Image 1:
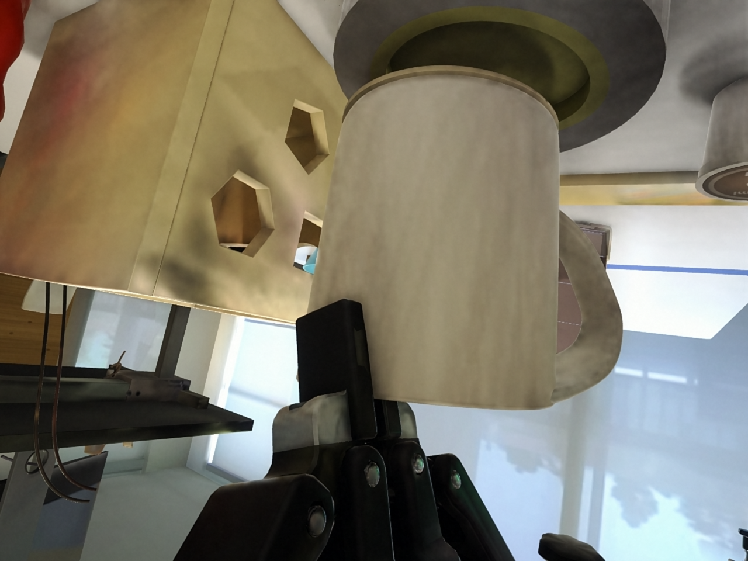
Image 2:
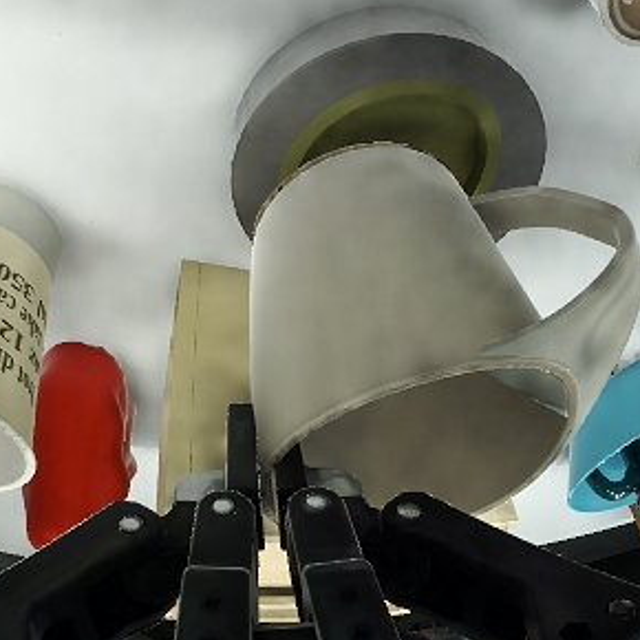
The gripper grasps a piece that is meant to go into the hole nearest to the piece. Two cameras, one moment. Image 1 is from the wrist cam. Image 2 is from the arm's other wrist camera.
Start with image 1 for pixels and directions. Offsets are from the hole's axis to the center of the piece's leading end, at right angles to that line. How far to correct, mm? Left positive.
-12.0 mm
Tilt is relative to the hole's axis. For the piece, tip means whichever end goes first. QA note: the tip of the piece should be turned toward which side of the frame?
Right
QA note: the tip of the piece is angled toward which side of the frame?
Left
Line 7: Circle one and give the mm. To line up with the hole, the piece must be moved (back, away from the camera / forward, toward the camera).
Back, away from the camera, 15.0 mm
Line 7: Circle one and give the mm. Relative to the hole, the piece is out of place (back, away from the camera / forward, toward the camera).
Forward, toward the camera, 15.0 mm
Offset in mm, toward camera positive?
15.0 mm
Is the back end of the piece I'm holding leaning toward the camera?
Yes.
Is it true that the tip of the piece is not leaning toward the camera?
Yes
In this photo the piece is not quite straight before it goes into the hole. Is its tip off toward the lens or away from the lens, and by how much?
Away from the lens, 1.9°
